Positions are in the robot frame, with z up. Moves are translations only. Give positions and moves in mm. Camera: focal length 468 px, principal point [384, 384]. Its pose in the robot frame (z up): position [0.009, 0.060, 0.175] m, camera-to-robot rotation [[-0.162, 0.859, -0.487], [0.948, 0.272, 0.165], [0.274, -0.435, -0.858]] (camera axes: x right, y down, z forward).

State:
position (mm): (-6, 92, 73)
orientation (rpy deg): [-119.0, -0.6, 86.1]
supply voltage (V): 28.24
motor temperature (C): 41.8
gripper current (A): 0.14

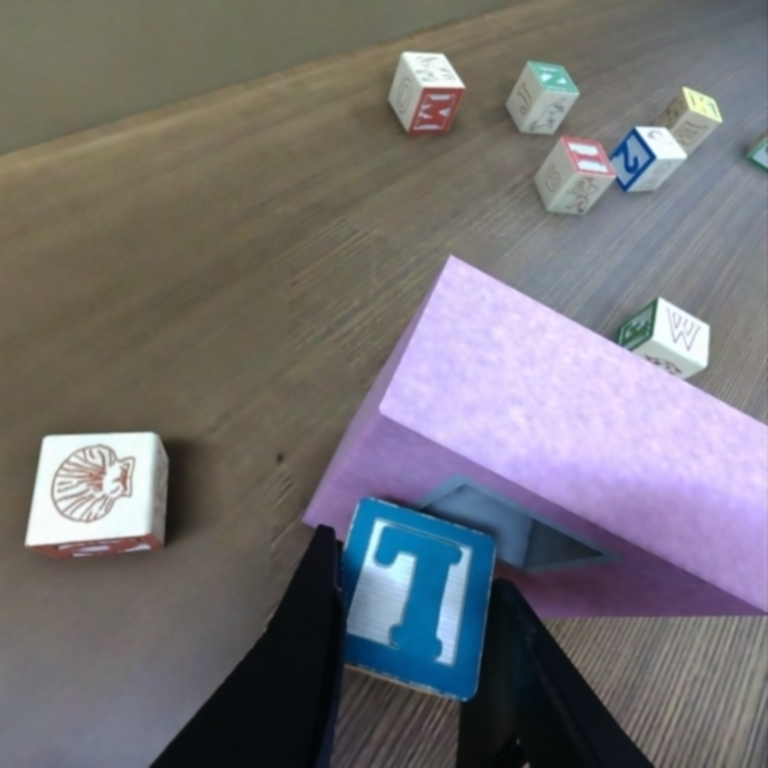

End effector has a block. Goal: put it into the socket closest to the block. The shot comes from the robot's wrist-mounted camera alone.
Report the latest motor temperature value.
41.8 C
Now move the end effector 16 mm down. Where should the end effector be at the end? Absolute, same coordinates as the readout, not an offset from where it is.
(-6, 92, 57)
